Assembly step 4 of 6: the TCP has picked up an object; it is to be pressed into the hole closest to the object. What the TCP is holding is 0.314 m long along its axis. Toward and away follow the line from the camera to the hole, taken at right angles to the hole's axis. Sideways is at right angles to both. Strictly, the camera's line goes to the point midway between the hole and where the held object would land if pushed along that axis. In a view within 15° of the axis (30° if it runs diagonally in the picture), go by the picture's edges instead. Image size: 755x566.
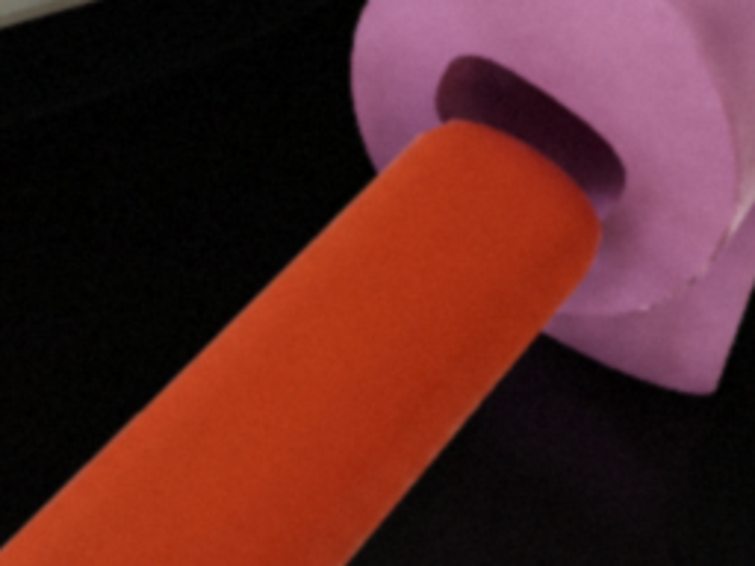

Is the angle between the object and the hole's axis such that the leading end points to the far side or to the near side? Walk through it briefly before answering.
Leading end at (534, 171)
30 mm back along its center line: (302, 424)
If it were straight, that would be at (307, 409)
The difference has a component of 14.9 px to the far side
At about 8.48 px/mm, that's 14.9 / 8.48 = 1.8 mm
Its back end leans asin(1.8 / 30) = 3° that way, so its leading end points to the near side
Answer: Near side
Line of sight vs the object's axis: 46°
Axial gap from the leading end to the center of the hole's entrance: 2.8 mm
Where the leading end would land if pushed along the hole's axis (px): (550, 154)
